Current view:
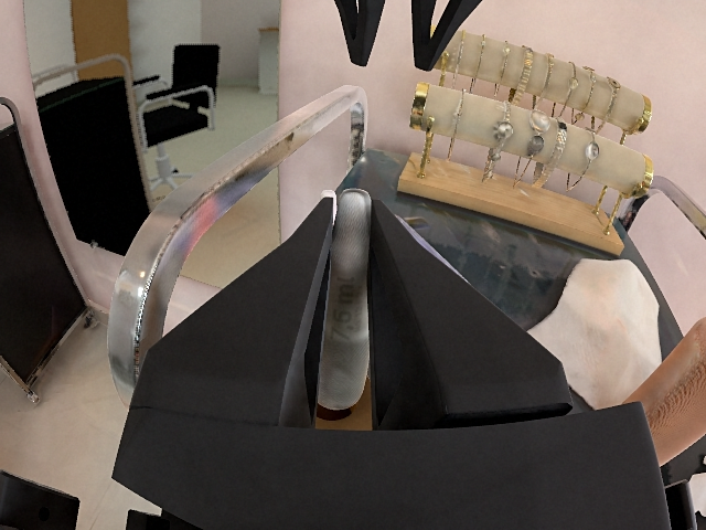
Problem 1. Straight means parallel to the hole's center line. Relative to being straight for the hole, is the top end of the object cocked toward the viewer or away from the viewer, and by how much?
Away from the viewer, 8°
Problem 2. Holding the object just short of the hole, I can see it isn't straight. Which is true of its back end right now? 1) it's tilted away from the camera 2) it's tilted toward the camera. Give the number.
1
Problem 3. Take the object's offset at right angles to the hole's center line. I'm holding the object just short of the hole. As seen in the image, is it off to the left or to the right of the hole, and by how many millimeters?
To the right, 2.0 mm
